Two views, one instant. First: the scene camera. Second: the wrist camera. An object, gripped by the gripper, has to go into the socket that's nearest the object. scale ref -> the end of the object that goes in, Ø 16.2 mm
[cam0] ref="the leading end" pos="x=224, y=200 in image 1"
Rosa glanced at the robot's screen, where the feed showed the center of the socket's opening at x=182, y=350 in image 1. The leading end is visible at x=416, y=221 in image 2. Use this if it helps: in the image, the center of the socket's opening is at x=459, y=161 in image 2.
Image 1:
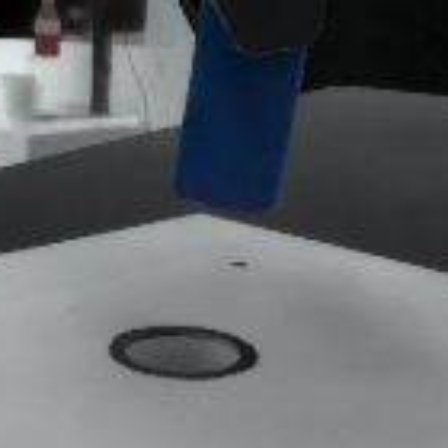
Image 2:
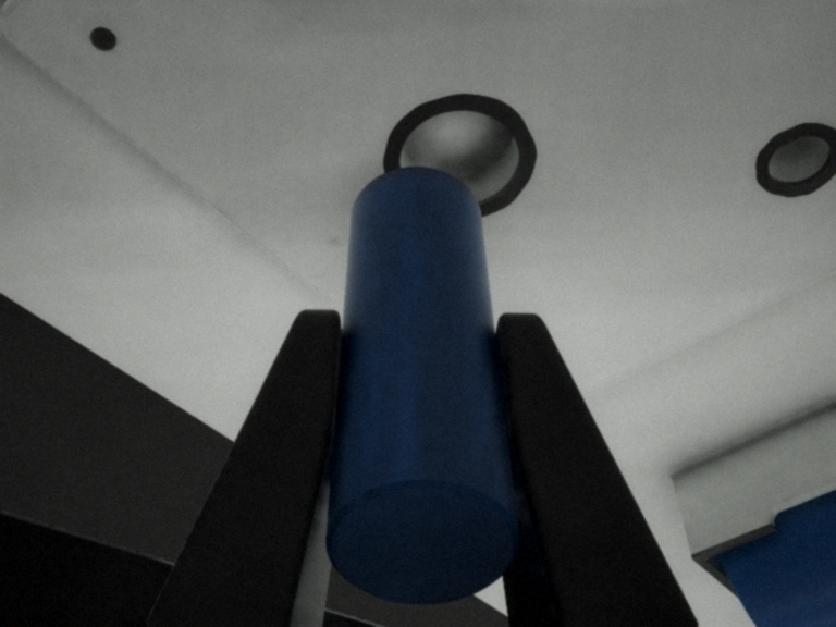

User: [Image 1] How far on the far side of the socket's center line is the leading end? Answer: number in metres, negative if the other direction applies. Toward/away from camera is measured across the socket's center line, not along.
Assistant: 0.0079

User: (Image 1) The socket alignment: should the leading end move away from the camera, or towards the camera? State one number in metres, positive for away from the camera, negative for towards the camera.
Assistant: -0.0079

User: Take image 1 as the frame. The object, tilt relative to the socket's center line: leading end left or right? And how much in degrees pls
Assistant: left, 6°

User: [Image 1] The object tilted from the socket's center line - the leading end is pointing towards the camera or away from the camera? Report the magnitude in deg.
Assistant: towards, 2°

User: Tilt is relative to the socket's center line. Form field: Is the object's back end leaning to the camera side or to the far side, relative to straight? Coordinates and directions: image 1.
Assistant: The back end leans 2° to the far side.
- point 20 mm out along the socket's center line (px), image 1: x=191, y=218
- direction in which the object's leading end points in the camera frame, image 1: [-0.17, 0.96, 0.22]
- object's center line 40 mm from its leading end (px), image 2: x=419, y=460
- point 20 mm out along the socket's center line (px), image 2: x=467, y=252
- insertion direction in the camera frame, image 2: [-0.02, -0.70, 0.72]
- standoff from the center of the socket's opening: 0.0213 m
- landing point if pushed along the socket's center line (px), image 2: x=413, y=125
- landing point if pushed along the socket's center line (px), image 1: x=214, y=335
